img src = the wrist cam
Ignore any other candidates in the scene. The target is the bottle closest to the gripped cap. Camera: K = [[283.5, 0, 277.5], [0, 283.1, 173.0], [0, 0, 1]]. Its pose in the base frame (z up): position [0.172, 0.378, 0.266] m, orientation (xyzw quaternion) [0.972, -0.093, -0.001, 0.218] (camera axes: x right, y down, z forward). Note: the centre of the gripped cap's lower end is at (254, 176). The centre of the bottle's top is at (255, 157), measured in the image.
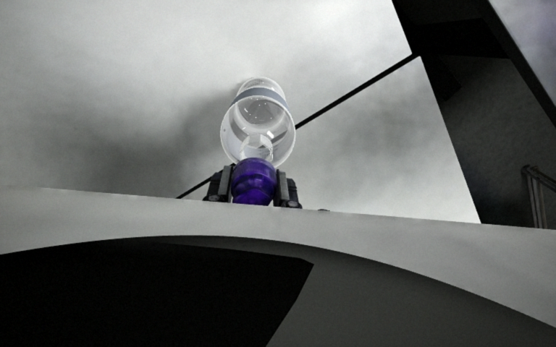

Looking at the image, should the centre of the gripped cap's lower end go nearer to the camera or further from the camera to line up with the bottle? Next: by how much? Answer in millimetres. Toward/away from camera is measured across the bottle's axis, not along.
Nearer, 4.4 mm
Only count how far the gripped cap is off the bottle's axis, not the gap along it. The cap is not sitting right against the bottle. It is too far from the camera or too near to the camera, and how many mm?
Too far from the camera, by 4.4 mm.
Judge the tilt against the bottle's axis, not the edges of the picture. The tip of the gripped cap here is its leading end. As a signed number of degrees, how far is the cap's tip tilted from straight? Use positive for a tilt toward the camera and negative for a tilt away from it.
+12°
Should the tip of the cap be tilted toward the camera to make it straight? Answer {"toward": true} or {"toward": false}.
{"toward": false}
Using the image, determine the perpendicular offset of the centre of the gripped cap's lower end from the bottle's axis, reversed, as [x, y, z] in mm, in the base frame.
[1.2, 4.2, 0.0]
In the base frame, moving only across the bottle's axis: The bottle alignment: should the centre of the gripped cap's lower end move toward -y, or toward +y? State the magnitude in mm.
+y, 4.2 mm
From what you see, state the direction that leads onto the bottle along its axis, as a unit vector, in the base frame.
[0.00, 0.00, -1.00]
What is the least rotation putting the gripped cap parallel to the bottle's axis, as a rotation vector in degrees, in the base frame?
[-11, 2, 0]
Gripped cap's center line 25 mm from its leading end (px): (253, 199)
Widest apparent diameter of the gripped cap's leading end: 45 px
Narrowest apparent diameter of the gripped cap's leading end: 36 px
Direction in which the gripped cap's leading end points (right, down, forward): [-0.03, -0.60, 0.80]
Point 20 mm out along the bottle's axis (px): (255, 167)
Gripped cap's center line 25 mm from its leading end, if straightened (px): (252, 193)
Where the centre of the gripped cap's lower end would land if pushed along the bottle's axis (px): (255, 162)
